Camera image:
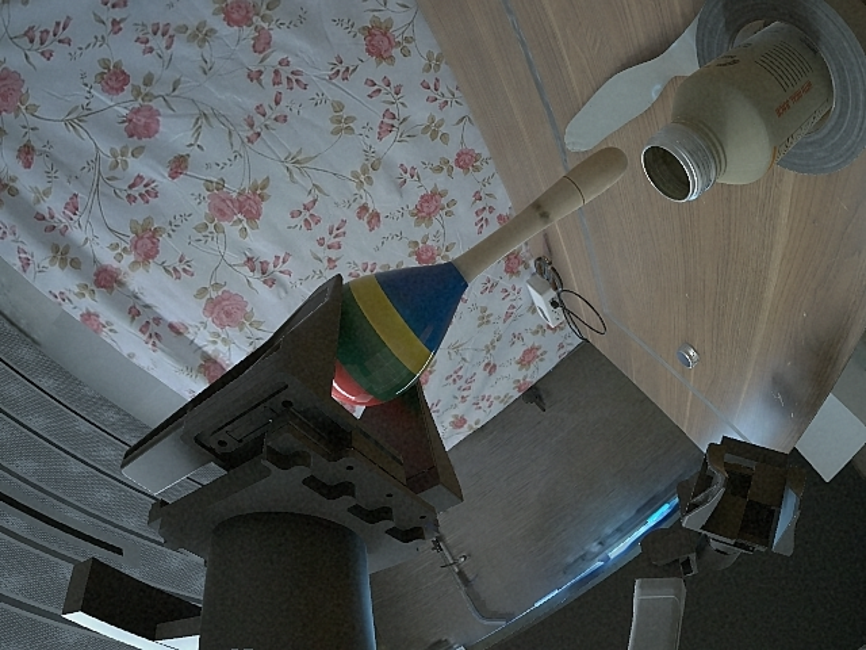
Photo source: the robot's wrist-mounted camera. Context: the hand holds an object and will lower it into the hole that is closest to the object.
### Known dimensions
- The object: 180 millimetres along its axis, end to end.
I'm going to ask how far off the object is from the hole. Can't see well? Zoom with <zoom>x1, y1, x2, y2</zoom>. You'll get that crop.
<zoom>480, 10, 710, 240</zoom>
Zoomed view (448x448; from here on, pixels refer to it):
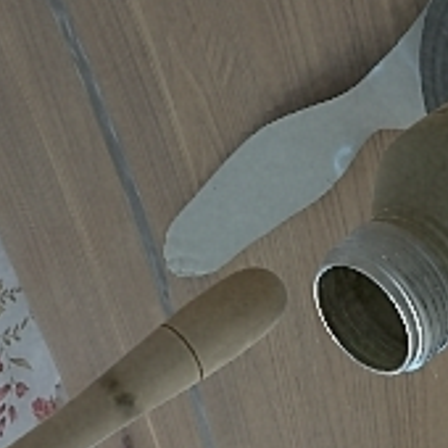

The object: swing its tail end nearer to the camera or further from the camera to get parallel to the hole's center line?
Nearer

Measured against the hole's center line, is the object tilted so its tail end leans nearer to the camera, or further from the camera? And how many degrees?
Further, 4 degrees

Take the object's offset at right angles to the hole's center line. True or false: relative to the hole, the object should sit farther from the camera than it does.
False

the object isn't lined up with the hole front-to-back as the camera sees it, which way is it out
back, away from the camera

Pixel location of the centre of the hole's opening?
x=360, y=319

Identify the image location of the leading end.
x=278, y=282

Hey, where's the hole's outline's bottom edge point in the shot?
x=395, y=369

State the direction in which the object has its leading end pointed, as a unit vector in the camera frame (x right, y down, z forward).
[0.80, -0.59, -0.06]

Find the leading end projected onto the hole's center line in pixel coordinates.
x=339, y=336

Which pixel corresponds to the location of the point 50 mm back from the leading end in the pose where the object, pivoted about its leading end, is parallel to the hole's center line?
x=133, y=386
